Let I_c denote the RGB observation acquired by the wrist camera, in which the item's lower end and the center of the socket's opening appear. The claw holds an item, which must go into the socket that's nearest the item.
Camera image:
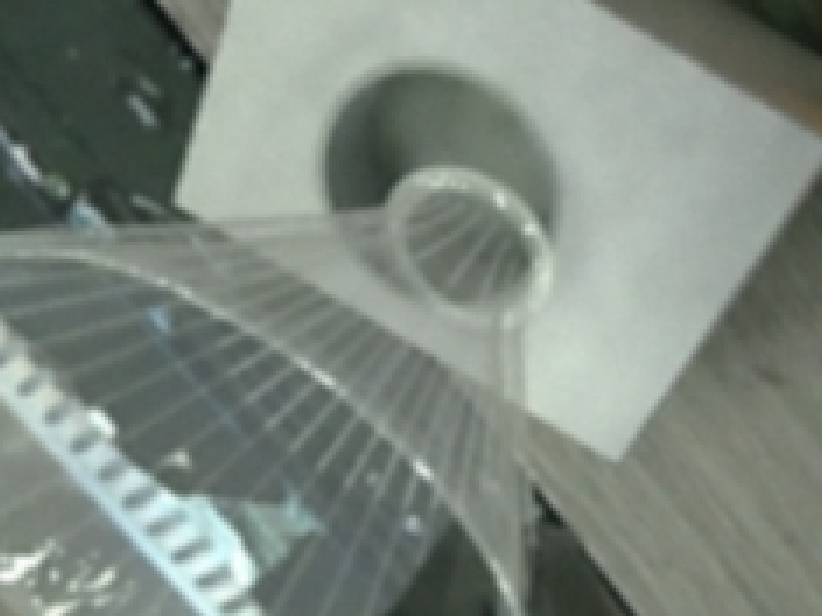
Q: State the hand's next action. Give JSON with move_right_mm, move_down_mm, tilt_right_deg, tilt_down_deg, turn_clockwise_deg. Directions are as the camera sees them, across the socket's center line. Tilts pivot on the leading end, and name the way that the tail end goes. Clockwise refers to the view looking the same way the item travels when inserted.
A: {"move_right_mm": -11.0, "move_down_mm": -5.3, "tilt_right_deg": 6, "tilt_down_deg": -9, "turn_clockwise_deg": 0}
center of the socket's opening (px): (435, 192)
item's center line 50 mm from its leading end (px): (321, 422)
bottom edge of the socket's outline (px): (441, 302)
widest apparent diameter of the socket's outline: 249 px
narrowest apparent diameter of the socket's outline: 211 px
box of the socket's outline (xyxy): [323, 69, 552, 303]
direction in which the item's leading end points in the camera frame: [0.39, -0.61, 0.69]
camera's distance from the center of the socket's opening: 21.2 cm
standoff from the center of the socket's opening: 1.18 cm
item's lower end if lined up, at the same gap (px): (410, 215)
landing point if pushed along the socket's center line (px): (491, 225)
